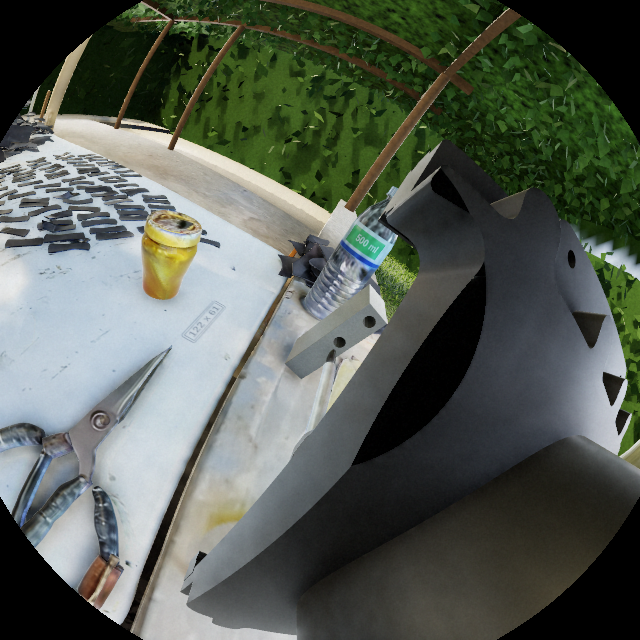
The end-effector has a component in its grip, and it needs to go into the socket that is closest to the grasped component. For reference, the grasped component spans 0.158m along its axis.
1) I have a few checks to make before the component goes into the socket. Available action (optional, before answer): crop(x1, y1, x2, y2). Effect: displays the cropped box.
crop(300, 290, 400, 390)
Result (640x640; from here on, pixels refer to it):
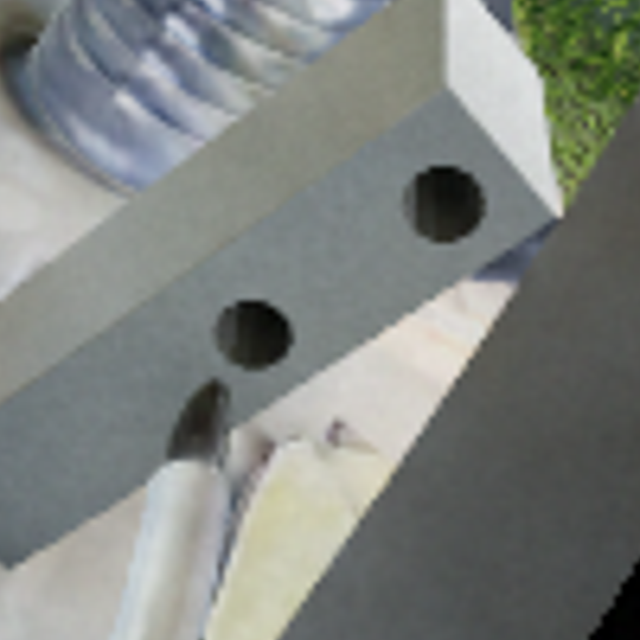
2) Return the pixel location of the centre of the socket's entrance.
x=252, y=335
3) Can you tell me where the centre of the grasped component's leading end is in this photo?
x=215, y=389
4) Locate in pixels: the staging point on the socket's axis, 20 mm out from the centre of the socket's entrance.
x=234, y=418
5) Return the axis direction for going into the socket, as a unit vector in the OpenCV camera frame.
[0.18, -0.45, 0.88]
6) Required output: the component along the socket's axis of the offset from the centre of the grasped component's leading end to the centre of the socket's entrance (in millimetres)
14.8 mm
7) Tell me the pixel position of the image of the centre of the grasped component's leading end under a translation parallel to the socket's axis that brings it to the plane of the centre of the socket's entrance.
x=229, y=329
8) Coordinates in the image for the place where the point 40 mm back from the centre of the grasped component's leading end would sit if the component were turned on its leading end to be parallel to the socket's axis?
x=166, y=590
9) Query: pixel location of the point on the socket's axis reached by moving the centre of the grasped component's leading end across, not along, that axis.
x=239, y=395
